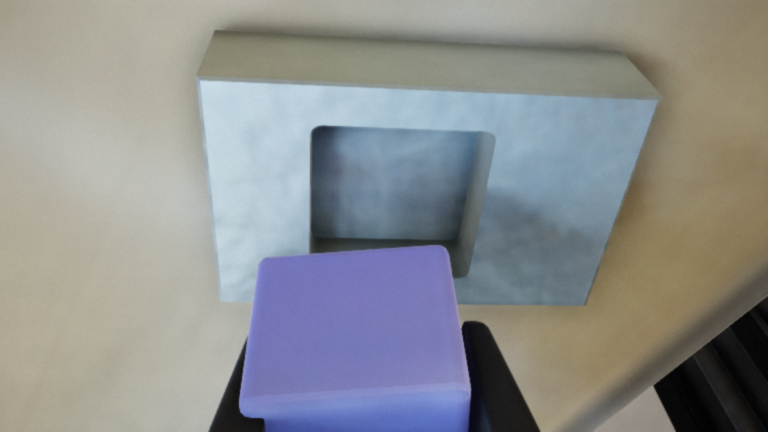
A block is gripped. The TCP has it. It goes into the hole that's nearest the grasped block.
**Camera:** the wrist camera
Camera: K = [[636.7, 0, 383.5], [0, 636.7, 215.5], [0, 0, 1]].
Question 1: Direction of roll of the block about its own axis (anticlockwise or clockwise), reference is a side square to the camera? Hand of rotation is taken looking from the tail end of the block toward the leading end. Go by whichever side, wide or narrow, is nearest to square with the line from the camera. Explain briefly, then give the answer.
Across its leading end, its midline runs from [274, 315] to [446, 303]
Square to the camera, that would run from [273, 312] to [445, 307]
So it's rolled about 4° anticlockwise
Answer: Anticlockwise
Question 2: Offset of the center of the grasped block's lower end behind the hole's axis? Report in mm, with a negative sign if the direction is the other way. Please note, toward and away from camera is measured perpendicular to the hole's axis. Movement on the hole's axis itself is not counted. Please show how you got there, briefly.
Leading end at [360, 309], hole at [396, 209]
Gap along the axis ≈ 13.7 mm
Pushed straight in, it lands at [357, 255]
Its miss has a component of 43.2 px away from the viewer
Scale that way ≈ 4.41 px/mm
Offset = 43.2 / 4.41 = 9.8 mm
Answer: 9.8
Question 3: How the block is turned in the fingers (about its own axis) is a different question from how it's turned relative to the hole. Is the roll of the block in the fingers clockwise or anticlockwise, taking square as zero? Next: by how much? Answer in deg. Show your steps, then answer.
Across its leading end, its midline runs from [274, 315] to [446, 303]
Square in the fingers, that would run from [273, 308] to [445, 310]
So it's rolled about 8° anticlockwise
Answer: Anticlockwise, 8 degrees
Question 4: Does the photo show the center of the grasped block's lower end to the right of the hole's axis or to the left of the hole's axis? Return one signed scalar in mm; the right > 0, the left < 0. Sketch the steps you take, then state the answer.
Leading end at [360, 309], hole at [396, 209]
Gap along the axis ≈ 13.7 mm
Pushed straight in, it lands at [357, 255]
Its miss has a component of 42.5 px to the left
Scale that way ≈ 5.63 px/mm
Offset = 42.5 / 5.63 = 7.5 mm
Answer: -7.5
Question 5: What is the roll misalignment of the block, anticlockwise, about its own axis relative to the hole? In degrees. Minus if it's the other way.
8
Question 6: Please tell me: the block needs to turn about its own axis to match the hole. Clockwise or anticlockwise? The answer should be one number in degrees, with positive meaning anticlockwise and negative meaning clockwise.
-8
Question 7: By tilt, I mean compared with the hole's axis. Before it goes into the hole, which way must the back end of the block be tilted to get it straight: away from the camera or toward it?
The back end must be tilted 6° toward the camera.
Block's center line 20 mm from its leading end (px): [362, 420]
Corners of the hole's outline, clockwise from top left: [310, 124], [498, 131], [467, 278], [309, 276]
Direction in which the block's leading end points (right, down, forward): [-0.04, -0.68, 0.73]
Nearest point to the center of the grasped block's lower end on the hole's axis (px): [403, 261]
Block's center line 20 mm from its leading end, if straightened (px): [364, 411]
